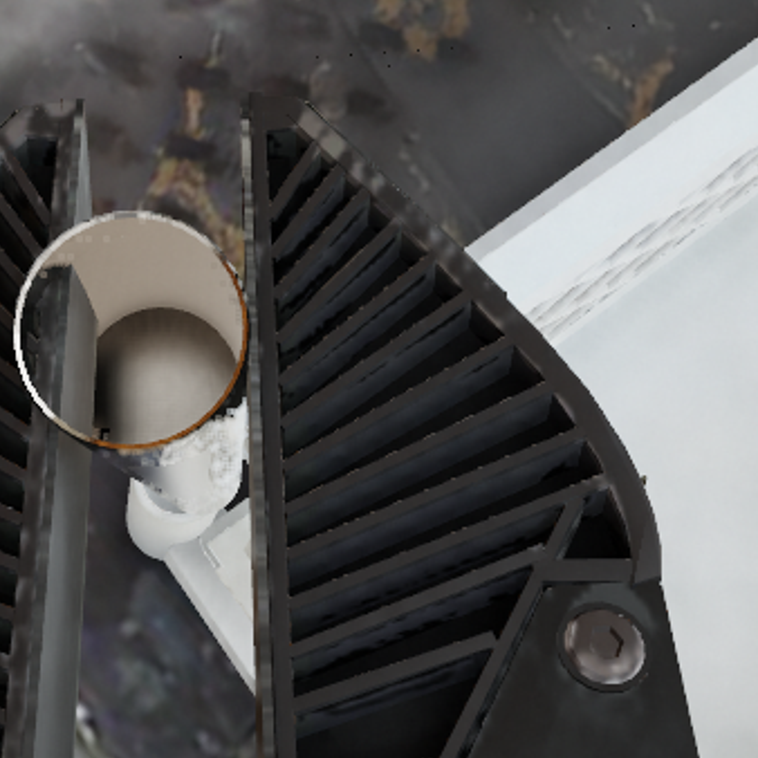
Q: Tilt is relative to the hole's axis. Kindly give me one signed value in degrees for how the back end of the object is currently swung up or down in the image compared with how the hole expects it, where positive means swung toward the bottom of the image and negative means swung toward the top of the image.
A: +8°
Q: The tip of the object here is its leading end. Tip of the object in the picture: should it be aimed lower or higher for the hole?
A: lower
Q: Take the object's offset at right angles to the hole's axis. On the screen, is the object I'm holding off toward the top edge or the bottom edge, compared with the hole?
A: bottom
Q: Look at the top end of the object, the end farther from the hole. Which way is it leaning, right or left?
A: Left
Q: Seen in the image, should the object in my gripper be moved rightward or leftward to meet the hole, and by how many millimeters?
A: Leftward, 2.7 mm
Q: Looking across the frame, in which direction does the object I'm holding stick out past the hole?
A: To the right.
